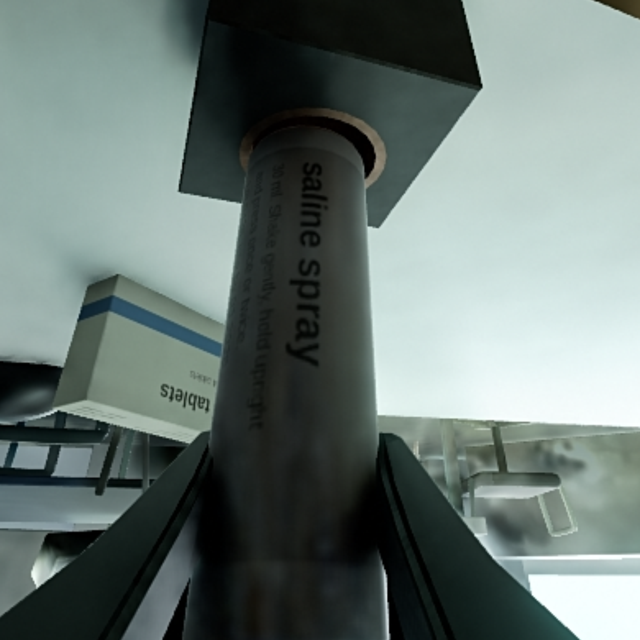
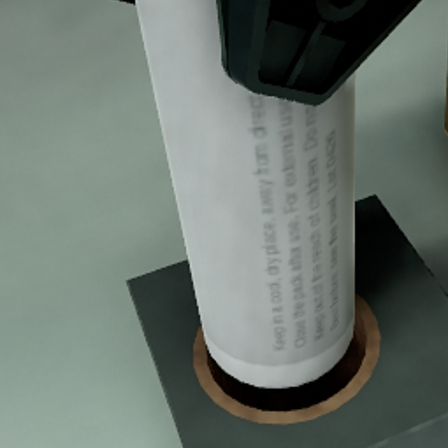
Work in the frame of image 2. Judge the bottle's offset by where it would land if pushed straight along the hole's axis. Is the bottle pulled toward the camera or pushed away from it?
pushed

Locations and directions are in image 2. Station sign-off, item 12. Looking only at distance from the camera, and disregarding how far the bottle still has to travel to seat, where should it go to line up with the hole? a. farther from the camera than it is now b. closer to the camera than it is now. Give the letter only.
b

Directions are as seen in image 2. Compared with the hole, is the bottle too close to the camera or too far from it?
Too far

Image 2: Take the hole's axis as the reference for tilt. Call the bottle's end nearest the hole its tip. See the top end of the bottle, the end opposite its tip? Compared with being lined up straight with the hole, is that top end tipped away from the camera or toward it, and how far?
Away from the camera, 2 degrees.

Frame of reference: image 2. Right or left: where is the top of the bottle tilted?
right

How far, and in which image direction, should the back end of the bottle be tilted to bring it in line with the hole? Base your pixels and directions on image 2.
3° to the left

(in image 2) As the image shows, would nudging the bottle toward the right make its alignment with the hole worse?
No

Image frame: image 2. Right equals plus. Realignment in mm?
1 mm
